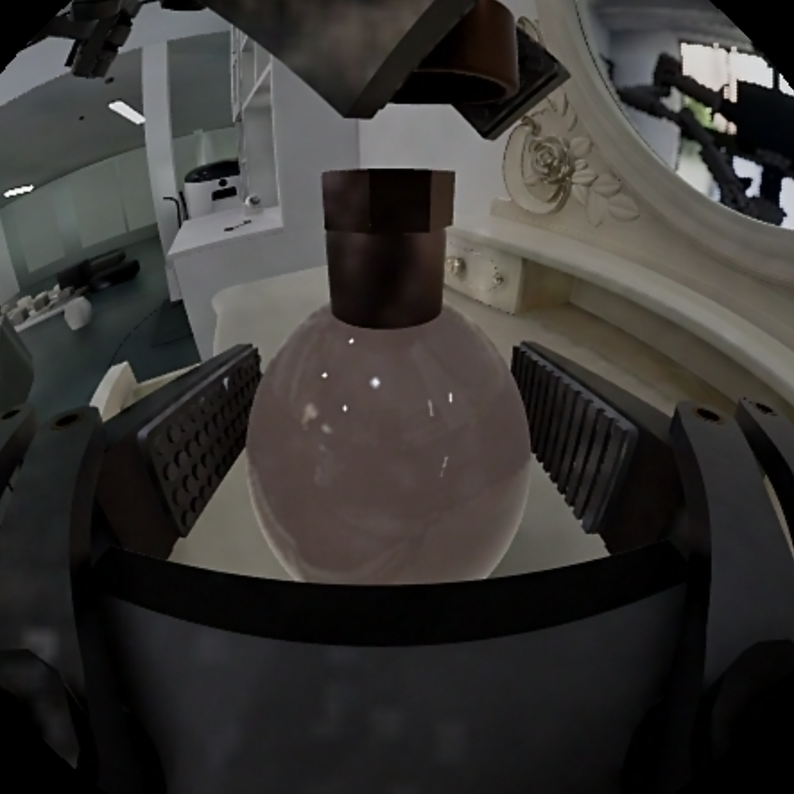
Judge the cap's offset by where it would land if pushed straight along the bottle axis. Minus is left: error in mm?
7.3 mm
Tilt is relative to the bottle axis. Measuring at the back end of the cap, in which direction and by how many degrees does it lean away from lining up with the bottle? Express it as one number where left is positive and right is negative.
+2°
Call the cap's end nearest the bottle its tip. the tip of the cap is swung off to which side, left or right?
right
